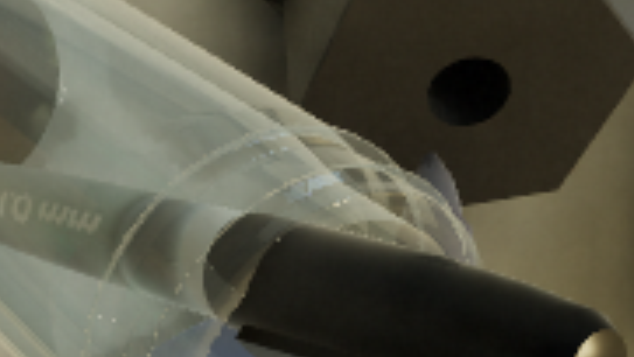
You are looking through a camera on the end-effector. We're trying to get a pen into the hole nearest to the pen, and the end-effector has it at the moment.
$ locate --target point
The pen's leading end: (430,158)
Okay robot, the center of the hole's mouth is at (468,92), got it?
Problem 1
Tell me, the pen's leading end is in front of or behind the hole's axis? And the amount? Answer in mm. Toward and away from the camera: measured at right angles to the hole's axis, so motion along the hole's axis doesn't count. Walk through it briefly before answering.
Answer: Leading end at (430,158), hole at (468,92)
Gap along the axis ≈ 14.6 mm
Pushed straight in, it lands at (420,91)
Its miss has a component of 11.9 px toward the viewer
Scale that way ≈ 5.23 px/mm
Offset = 11.9 / 5.23 = 2.3 mm
So: 2.3 mm in front

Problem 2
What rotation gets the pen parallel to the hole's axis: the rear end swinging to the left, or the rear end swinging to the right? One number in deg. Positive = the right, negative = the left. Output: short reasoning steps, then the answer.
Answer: Leading end at (430,158)
10 mm back along its center line: (432,208)
If it were straight, that would be at (436,207)
The difference has a component of 4.5 px to the left
At about 7.08 px/mm, that's 4.5 / 7.08 = 0.6 mm
Its rear end leans asin(0.6 / 10) = 3° that way, so its leading end points to the right
So: 3

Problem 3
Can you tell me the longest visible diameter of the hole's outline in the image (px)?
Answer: 86

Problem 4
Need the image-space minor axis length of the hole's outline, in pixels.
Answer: 65

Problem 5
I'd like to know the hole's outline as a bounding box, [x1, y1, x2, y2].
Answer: [426, 57, 510, 125]

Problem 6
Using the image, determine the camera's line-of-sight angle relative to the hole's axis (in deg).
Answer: 41

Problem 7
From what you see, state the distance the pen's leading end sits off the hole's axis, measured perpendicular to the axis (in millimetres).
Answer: 7.5
